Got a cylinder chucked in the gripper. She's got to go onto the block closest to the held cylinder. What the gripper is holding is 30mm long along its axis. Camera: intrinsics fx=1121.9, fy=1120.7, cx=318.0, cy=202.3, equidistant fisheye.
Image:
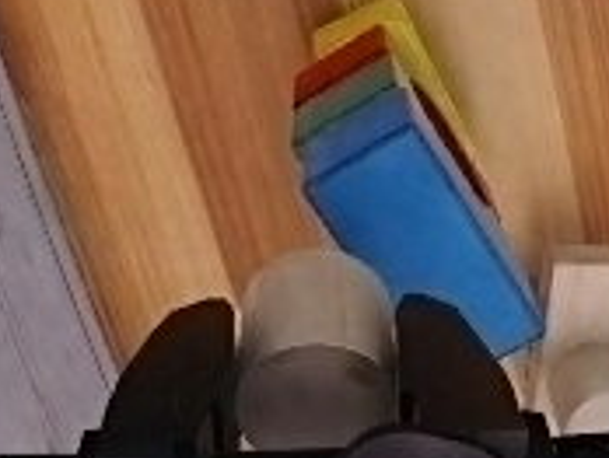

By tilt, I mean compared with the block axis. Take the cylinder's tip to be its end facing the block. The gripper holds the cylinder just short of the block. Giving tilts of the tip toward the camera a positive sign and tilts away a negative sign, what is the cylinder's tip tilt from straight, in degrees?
+6°

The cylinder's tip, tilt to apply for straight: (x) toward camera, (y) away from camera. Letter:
y

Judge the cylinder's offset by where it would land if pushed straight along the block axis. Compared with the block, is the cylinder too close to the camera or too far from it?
Too close

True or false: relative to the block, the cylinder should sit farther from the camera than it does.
True

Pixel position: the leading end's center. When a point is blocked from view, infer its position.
(316, 310)

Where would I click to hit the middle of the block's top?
(429, 266)

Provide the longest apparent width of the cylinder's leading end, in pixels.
147 px

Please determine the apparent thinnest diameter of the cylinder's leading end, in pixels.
121 px

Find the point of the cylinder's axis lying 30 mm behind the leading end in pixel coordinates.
(316, 409)

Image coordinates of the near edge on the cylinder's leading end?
(308, 247)

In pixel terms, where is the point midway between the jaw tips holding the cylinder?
(315, 343)

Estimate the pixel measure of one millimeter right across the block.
4.6

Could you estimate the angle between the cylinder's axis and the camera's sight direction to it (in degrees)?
34 degrees

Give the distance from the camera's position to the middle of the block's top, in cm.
24.4 cm

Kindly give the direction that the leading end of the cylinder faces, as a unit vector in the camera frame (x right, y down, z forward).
[0.00, -0.48, 0.88]

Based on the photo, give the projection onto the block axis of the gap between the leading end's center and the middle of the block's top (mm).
28.4 mm

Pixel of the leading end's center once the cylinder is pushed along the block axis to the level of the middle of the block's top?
(317, 247)
